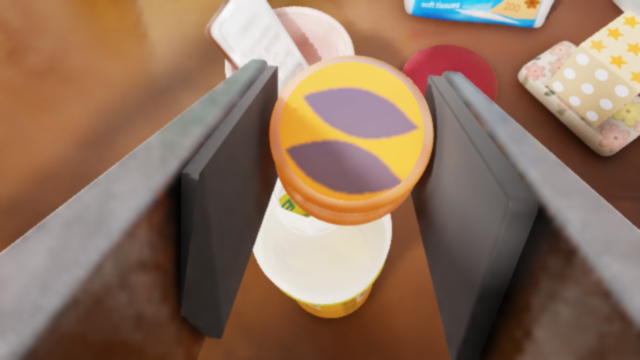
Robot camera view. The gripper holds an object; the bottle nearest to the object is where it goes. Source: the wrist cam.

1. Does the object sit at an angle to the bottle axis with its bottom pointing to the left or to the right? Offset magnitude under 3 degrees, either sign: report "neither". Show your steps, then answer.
Bottom at [347, 154]
10 mm back along its center line: [348, 143]
If it were straight, that would be at [347, 135]
The difference has a component of 0.4 px to the right
At about 4.7 px/mm, that's 0.4 / 4.7 = 0.1 mm
Its top leans asin(0.1 / 10) = 1° that way, so its bottom points to the left
Final answer: neither
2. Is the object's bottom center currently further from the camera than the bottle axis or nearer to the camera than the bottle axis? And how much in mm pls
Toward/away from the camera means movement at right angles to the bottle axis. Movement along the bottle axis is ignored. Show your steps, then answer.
Bottom at [347, 154], bottle at [307, 179]
Gap along the axis ≈ 32.5 mm
Pushed straight on, it lands at [347, 196]
Its miss has a component of 22.2 px nearer to the camera
Scale that way ≈ 2.93 px/mm
Offset = 22.2 / 2.93 = 7.6 mm
Final answer: nearer, 7.6 mm
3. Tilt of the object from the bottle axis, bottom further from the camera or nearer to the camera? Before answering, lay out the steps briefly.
Bottom at [347, 154]
10 mm back along its center line: [348, 143]
If it were straight, that would be at [347, 135]
The difference has a component of 7.8 px nearer to the camera
At about 4.23 px/mm, that's 7.8 / 4.23 = 1.8 mm
Its top leans asin(1.8 / 10) = 10° that way, so its bottom points further from the camera
Final answer: further
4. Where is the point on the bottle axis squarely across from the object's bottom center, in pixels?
[294, 134]
